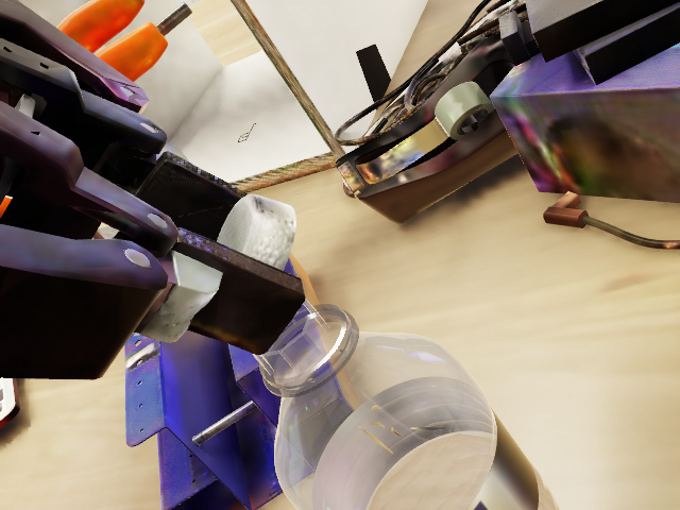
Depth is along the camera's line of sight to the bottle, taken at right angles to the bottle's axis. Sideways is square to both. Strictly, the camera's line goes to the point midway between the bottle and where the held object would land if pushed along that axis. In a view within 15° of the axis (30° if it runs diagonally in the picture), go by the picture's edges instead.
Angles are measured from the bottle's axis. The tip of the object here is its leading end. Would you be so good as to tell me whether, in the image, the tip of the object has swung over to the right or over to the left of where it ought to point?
It has swung 29° over to the right.
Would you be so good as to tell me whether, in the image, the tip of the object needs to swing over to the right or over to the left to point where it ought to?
It needs to swing 29° over to the left.
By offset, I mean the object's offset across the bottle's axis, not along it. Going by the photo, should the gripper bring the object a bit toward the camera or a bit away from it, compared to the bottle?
A bit toward the camera, 8.0 mm.
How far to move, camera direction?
8.0 mm toward the camera.
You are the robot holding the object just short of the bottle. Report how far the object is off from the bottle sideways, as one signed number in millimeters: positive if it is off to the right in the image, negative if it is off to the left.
+10.4 mm
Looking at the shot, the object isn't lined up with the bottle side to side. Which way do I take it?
Left
